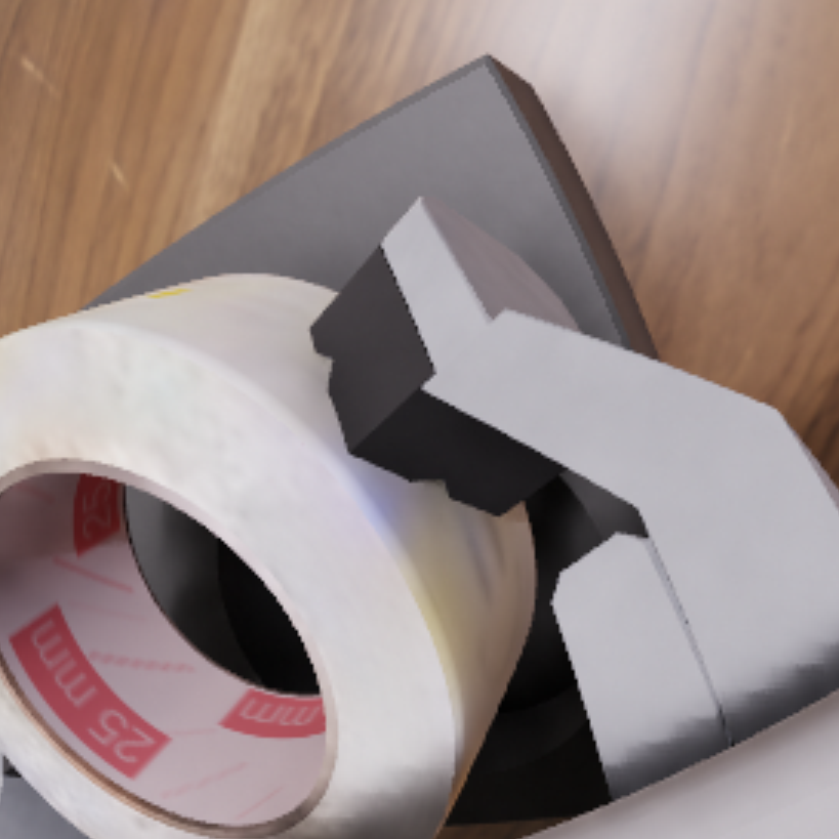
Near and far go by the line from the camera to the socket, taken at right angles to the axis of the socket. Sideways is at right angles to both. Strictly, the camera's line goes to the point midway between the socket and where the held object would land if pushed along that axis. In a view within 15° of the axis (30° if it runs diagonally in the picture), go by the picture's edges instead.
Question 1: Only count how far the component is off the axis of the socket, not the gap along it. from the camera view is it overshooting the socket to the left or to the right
to the left

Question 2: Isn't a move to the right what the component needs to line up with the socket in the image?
Yes

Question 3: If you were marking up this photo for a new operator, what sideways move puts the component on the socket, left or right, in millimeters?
Right, 20.4 mm

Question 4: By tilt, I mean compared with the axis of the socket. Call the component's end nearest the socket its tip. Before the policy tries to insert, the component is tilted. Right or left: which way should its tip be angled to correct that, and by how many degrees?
Left, 2 degrees

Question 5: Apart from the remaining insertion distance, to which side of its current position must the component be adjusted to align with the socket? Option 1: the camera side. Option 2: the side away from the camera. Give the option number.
2

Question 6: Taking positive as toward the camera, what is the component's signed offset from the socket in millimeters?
+12.5 mm

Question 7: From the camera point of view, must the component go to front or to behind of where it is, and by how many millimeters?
To behind, 12.5 mm
